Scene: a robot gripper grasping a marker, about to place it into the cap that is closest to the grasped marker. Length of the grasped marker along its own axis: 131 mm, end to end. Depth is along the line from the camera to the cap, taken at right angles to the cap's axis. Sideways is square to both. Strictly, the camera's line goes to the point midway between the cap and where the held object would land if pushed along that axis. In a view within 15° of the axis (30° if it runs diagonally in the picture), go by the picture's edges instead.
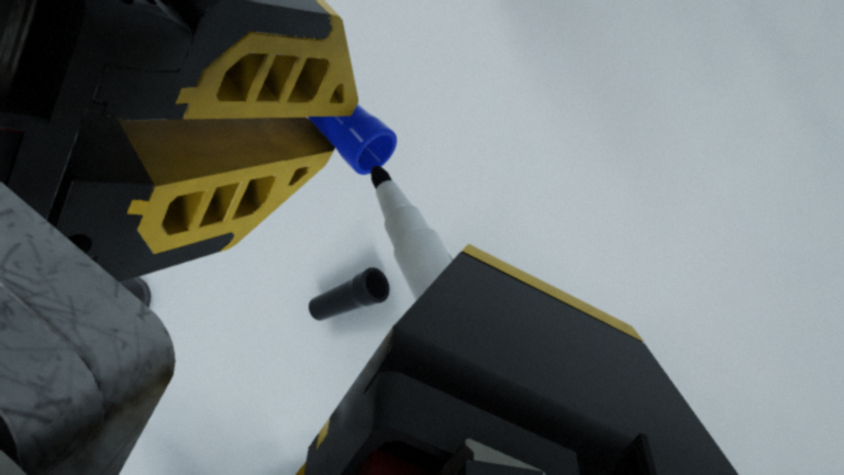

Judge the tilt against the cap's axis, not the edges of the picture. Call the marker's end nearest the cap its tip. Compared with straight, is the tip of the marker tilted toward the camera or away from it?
The tip is tilted 16° away from the camera.
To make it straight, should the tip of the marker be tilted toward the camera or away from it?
The tip should be tilted 16° toward the camera.
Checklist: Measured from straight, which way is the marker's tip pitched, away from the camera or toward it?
The tip is pitched 16° away from the camera.
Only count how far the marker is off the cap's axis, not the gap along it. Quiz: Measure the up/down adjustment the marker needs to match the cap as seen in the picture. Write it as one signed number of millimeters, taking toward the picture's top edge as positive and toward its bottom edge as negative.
+2.8 mm
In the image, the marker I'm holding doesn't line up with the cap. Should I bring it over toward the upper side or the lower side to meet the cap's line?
upper
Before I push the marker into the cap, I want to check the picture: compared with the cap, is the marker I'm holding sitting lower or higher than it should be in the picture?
lower
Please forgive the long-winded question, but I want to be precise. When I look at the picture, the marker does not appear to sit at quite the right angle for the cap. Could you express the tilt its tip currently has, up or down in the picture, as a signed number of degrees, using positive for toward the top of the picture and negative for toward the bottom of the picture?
+12°
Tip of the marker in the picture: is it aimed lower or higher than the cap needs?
higher
